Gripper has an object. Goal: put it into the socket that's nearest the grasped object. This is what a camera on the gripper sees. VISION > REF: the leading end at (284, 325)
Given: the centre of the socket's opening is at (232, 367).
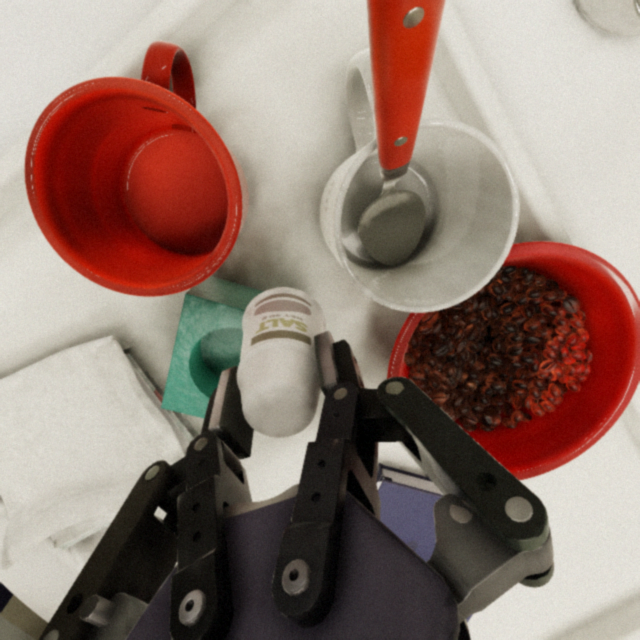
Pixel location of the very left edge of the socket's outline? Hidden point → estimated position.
(189, 356)
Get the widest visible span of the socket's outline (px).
87
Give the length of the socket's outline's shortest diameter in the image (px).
76
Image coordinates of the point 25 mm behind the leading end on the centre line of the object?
(283, 349)
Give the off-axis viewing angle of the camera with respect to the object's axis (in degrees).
29
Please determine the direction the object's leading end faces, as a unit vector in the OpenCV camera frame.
[-0.06, -0.47, 0.88]
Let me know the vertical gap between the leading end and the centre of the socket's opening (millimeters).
11.4
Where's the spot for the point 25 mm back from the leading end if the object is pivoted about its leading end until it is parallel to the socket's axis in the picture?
(282, 342)
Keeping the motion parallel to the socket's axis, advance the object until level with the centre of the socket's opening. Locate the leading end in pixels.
(285, 318)
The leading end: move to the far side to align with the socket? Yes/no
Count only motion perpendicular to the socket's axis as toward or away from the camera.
yes
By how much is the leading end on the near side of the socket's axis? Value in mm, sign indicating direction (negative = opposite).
38.8
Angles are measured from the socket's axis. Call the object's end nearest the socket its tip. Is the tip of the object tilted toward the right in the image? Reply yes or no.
no
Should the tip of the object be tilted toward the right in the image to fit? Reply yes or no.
yes
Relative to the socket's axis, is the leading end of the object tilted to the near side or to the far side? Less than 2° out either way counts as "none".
near side
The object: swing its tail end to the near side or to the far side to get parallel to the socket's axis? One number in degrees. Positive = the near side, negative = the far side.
9
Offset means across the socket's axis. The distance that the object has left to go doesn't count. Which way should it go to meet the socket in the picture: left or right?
Left
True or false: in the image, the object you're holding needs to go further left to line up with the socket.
True
